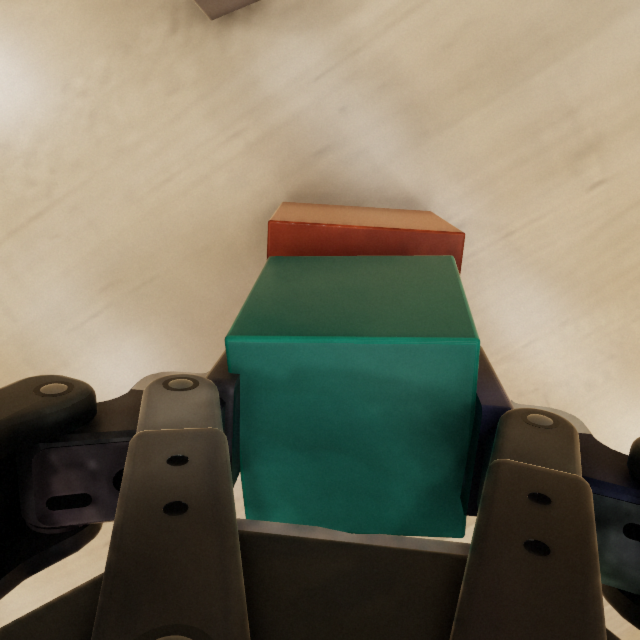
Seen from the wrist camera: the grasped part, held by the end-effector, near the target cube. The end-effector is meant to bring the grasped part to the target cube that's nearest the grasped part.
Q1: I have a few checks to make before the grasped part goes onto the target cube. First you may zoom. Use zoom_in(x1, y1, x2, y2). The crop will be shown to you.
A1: zoom_in(170, 180, 540, 550)
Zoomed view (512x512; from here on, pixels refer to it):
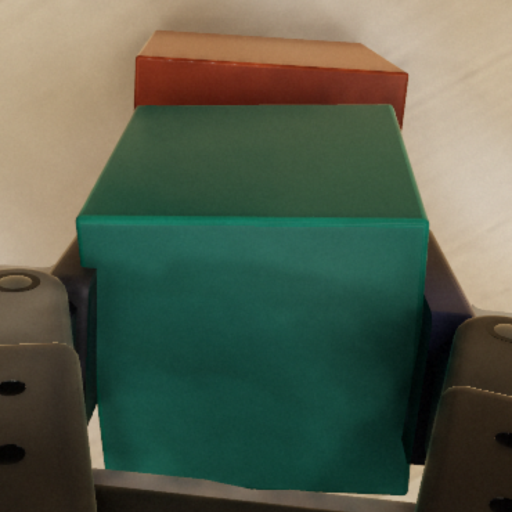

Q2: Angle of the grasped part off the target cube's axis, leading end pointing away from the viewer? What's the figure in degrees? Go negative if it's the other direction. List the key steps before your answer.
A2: Leading end at [264, 219]
30 mm back along its center line: [258, 308]
If it were straight, that would be at [276, 281]
The difference has a component of 23.9 px away from the viewer
At about 6.16 px/mm, that's 23.9 / 6.16 = 3.9 mm
Its back end leans asin(3.9 / 30) = 7° that way, so its leading end points toward the viewer
Answer: -7

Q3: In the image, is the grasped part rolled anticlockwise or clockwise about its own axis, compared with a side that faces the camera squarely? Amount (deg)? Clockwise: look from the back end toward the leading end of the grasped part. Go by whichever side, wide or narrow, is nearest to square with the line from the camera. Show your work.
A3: Across its leading end, its midline runs from [144, 218] to [387, 219]
Square to the camera, that would run from [144, 210] to [386, 227]
So it's rolled about 4° anticlockwise
Answer: anticlockwise, 4°

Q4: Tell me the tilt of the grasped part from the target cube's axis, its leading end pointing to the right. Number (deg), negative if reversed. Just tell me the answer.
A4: 7

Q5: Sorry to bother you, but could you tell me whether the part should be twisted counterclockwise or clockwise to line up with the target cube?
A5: Clockwise

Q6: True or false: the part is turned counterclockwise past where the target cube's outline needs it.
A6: True

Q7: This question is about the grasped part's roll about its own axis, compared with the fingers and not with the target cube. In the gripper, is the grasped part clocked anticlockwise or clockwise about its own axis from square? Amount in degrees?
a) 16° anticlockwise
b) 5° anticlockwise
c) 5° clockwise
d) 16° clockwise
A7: b

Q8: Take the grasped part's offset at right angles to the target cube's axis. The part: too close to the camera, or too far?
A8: Too far

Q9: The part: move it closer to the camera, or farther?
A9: Closer

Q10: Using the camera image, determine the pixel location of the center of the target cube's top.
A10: [262, 197]

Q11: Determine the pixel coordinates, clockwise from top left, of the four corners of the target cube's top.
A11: [134, 54], [411, 71], [378, 327], [124, 312]

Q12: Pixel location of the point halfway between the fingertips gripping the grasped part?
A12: [259, 265]

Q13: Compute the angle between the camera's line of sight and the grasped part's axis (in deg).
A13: 27°

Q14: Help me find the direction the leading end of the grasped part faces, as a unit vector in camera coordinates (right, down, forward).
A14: [0.09, -0.42, 0.90]

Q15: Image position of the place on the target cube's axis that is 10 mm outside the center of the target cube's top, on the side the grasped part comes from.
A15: [265, 213]

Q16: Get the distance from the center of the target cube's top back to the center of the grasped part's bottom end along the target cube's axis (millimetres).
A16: 5.1 mm

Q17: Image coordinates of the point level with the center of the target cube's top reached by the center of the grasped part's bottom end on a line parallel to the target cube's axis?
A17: [262, 210]

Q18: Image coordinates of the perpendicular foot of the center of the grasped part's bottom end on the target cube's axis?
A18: [263, 205]
